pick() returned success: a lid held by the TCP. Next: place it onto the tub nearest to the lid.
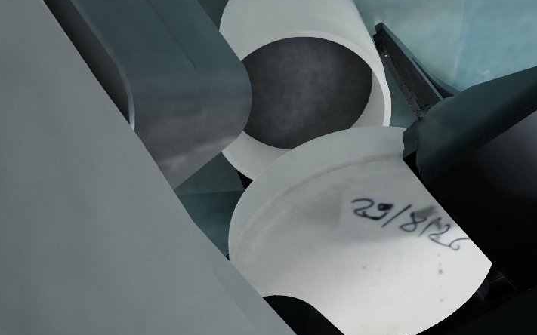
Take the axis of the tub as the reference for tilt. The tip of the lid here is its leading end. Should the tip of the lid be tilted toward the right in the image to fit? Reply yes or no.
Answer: yes

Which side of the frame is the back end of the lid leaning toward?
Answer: Right

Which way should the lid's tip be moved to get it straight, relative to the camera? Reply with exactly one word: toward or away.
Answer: away

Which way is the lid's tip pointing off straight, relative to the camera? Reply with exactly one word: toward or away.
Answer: toward

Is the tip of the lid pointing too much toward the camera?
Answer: Yes

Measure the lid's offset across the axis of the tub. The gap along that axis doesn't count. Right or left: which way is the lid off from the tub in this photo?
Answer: It's off to the right.

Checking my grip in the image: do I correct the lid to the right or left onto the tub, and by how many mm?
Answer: Left, 9 mm

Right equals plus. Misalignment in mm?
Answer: 9 mm

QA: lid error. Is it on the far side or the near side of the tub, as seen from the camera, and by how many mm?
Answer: Far side, 12 mm
